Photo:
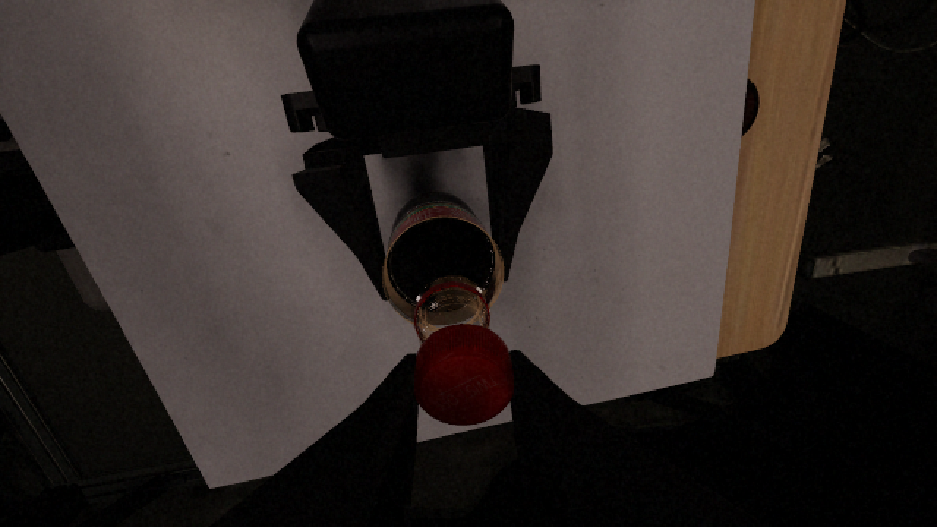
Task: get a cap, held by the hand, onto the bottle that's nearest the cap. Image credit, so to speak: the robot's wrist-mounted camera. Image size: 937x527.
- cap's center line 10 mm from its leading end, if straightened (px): (467, 382)

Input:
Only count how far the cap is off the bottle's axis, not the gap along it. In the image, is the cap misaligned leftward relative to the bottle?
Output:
No

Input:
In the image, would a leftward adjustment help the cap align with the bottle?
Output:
Yes
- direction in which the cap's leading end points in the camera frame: [-0.04, -0.41, 0.91]

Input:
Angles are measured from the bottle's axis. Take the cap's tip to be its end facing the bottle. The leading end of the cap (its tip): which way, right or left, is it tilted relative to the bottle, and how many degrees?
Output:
Right, 6°
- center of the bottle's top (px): (455, 336)
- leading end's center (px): (463, 362)
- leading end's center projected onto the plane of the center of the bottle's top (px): (457, 331)
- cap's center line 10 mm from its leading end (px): (464, 385)

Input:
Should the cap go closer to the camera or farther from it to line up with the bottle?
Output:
Farther

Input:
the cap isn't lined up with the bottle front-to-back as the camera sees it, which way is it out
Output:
forward, toward the camera
